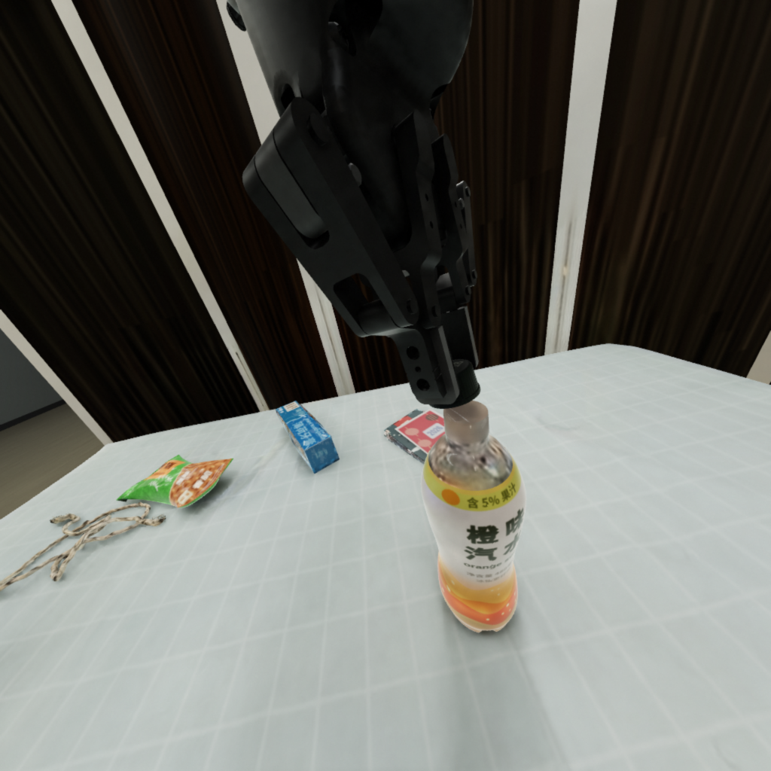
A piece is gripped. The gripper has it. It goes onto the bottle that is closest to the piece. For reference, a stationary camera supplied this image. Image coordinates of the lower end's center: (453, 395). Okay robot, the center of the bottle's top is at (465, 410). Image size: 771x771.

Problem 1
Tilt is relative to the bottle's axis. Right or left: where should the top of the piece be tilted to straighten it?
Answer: right
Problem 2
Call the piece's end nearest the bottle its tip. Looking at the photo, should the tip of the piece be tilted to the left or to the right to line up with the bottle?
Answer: To the left.
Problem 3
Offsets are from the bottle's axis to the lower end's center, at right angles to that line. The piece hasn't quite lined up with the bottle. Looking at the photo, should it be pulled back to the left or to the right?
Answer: It should be pulled back to the right.
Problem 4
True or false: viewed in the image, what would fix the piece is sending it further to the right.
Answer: True
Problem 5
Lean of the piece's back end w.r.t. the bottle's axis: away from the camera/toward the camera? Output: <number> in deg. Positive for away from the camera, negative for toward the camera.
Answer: 3.7
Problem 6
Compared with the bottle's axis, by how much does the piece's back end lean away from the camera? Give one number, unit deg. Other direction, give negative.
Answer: 3.7
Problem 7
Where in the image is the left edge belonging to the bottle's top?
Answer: (442, 411)
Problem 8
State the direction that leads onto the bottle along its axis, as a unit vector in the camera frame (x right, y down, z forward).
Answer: [0.19, 0.88, 0.43]
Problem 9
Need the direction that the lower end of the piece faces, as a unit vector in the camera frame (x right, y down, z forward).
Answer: [0.36, 0.88, 0.31]
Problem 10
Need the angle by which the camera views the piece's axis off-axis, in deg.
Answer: 64.6 degrees
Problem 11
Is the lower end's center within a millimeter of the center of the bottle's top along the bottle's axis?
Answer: No
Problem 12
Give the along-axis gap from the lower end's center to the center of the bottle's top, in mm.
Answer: 9.9 mm
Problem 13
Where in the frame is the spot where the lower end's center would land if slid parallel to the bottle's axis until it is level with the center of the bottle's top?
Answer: (454, 409)
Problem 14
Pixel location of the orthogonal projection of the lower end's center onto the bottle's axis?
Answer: (464, 396)
